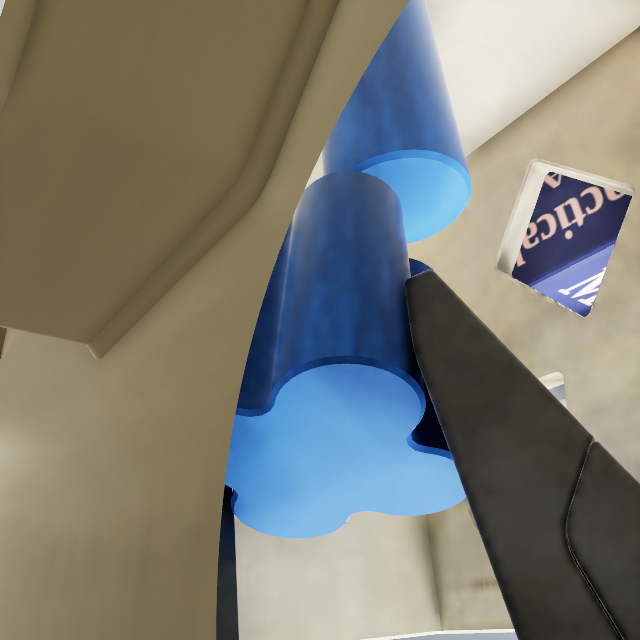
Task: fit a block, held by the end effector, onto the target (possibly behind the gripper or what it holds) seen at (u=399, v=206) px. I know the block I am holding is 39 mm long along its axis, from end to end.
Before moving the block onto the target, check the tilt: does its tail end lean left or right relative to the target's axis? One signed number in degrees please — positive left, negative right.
+3
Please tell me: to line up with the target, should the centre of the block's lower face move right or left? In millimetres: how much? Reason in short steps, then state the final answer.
Leading end at (325, 276), target at (399, 206)
Gap along the axis ≈ 16.7 mm
Pushed straight on, it lands at (319, 203)
Its miss has a component of 78.8 px left
Scale that way ≈ 5.07 px/mm
Offset = 78.8 / 5.07 = 15.5 mm
Final answer: right, 15.5 mm
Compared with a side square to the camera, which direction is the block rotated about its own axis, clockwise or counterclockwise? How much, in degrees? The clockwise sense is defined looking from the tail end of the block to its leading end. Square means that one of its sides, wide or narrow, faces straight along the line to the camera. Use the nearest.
counterclockwise, 31 degrees
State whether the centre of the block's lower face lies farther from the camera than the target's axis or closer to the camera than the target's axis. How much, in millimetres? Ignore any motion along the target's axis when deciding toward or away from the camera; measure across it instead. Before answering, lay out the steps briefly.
Leading end at (325, 276), target at (399, 206)
Gap along the axis ≈ 16.7 mm
Pushed straight on, it lands at (319, 203)
Its miss has a component of 14.8 px closer to the camera
Scale that way ≈ 3.22 px/mm
Offset = 14.8 / 3.22 = 4.6 mm
Final answer: closer, 4.6 mm
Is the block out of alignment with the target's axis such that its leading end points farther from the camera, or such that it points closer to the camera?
farther
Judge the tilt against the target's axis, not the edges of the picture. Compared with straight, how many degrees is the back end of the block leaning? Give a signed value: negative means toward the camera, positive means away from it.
-19°
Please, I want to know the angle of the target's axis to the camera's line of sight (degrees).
52 degrees
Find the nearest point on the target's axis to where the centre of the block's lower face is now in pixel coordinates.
(411, 277)
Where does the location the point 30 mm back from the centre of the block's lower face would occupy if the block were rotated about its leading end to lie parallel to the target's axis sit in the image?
(339, 438)
